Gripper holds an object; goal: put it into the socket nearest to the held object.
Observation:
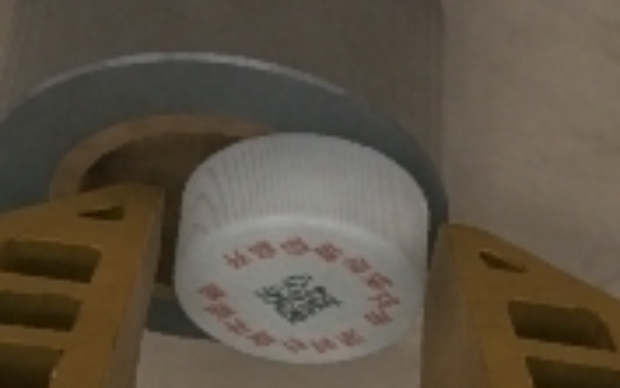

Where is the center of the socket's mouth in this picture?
(208, 218)
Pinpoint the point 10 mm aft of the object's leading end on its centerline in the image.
(299, 278)
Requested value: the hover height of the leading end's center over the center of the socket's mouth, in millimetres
0.5
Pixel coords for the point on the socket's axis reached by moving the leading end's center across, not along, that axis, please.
(208, 221)
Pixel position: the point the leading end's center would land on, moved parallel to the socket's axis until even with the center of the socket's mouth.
(304, 210)
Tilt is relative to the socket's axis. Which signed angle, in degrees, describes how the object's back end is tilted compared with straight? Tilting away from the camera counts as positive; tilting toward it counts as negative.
-2°
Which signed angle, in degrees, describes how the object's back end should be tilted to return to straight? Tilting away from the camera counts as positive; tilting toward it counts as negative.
+2°
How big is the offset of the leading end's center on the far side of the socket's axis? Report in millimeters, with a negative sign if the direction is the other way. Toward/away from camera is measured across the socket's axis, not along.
-3.8
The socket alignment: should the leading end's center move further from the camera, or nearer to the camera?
further
